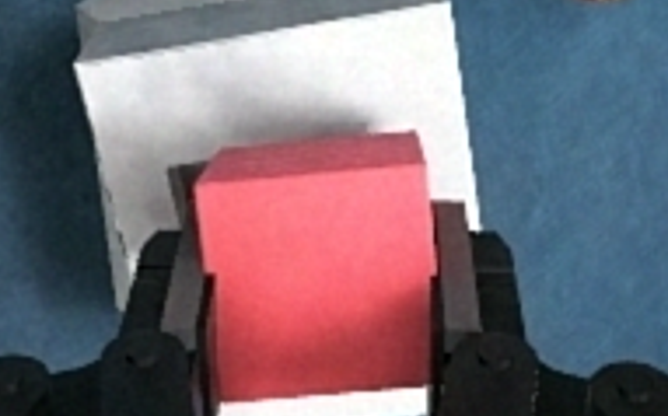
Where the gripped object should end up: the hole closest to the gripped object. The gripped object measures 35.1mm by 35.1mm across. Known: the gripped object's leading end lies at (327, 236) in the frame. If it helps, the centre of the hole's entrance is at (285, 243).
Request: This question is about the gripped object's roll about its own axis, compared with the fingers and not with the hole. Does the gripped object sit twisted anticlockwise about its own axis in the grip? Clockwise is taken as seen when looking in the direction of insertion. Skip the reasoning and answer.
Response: yes
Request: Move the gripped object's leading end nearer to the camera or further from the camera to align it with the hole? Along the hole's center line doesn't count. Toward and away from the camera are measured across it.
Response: further
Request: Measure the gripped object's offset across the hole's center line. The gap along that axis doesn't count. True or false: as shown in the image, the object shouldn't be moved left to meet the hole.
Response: False
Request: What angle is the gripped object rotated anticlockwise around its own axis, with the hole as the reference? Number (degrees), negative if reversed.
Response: -4
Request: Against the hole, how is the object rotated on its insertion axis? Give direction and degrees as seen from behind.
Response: Clockwise 4°
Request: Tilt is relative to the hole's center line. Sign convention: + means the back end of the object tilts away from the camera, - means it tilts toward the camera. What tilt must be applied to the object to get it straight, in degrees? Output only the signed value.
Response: +13
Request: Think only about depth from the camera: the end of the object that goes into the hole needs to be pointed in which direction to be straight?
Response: Toward the camera
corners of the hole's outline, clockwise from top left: (165, 167), (368, 135), (399, 316), (208, 343)
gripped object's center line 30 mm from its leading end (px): (322, 278)
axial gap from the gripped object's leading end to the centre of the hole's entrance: 10.4 mm
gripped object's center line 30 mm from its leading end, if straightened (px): (323, 318)
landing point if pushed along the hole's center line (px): (328, 212)
